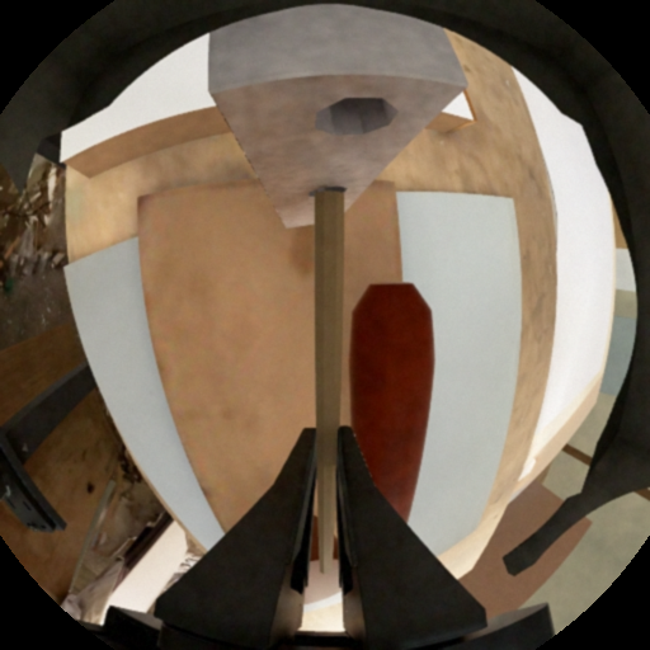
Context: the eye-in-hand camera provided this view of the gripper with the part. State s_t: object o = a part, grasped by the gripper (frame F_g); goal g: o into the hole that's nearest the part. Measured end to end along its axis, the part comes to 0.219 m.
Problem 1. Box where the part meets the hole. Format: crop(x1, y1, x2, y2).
crop(280, 140, 410, 270)
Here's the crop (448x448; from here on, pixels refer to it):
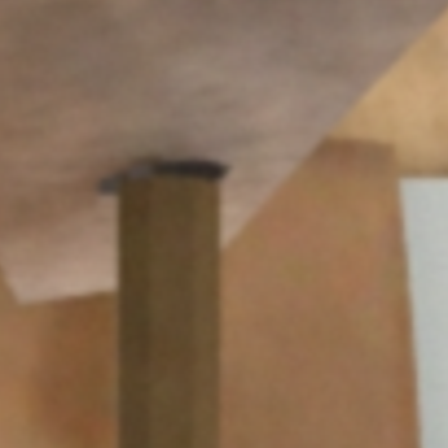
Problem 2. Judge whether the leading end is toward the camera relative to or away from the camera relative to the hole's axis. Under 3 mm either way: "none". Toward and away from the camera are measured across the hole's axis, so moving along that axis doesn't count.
toward
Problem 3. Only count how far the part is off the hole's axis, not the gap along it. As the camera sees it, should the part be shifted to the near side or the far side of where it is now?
the far side
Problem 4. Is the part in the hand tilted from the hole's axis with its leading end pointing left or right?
right
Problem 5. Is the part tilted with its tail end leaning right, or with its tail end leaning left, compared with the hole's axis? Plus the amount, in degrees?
left, 9°
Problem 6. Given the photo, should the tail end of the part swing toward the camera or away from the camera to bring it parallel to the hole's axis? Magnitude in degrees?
toward, 1°
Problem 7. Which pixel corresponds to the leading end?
[168, 186]
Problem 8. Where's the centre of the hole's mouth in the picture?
[163, 179]
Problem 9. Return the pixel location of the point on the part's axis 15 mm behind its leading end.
[167, 356]
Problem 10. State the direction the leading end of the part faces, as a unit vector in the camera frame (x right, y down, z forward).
[0.00, -0.96, -0.28]
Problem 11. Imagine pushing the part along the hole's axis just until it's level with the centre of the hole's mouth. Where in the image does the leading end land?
[163, 159]
